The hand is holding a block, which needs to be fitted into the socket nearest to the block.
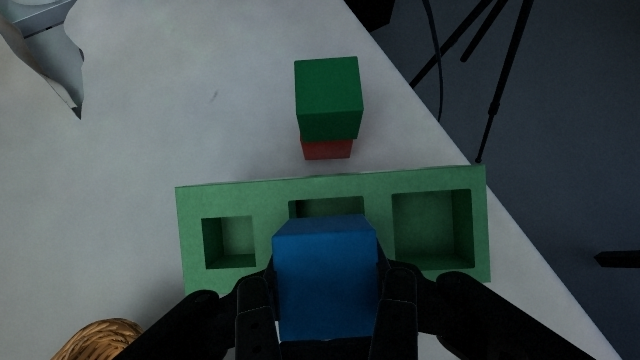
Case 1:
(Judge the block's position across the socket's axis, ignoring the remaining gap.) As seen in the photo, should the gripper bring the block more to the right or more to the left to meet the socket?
It should bring it more to the left.
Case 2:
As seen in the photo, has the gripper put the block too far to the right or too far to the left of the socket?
It has put it too far to the right.
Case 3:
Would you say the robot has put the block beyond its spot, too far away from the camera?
Yes
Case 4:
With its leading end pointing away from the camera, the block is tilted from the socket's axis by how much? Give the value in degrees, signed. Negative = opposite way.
2
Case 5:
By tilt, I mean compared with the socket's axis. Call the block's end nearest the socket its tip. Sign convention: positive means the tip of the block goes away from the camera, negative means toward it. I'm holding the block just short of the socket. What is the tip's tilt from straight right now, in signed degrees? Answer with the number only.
2
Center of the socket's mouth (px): [328, 236]
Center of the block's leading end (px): [328, 254]
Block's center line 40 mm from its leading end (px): [327, 278]
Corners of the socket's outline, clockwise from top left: [287, 200], [363, 195], [368, 273], [293, 276]
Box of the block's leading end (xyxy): [287, 213, 369, 295]
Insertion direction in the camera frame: [0.06, -0.05, 1.00]
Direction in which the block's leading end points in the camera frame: [0.04, -0.02, 1.00]
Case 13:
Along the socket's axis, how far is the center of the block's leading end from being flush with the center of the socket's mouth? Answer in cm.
Unclear when looking along the axis: roughly 0.00 to 0.80 cm. A side view would settle it.
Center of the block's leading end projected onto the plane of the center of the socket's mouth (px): [328, 253]
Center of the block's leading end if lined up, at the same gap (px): [328, 238]
